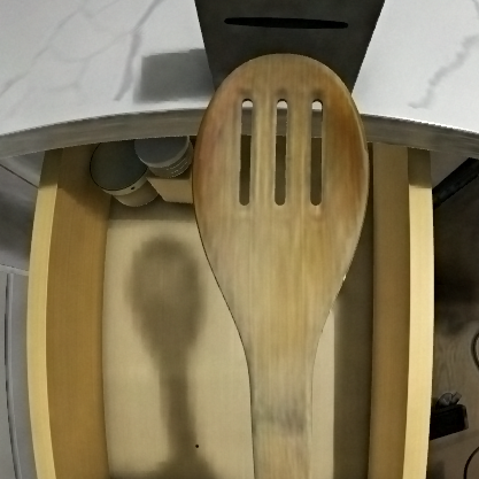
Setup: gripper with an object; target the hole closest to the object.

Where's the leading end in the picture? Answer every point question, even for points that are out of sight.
(284, 53)
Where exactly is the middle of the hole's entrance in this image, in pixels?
(286, 23)
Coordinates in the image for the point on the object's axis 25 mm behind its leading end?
(282, 114)
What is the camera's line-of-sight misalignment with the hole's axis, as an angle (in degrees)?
47°
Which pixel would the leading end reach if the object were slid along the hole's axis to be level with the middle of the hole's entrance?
(286, 23)
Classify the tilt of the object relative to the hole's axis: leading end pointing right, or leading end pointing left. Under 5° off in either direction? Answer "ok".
ok
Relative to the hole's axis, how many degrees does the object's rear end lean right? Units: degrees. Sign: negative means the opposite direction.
1
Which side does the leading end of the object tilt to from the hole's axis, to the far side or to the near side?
near side
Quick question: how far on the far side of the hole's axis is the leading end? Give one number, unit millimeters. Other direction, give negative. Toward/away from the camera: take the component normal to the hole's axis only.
0.3
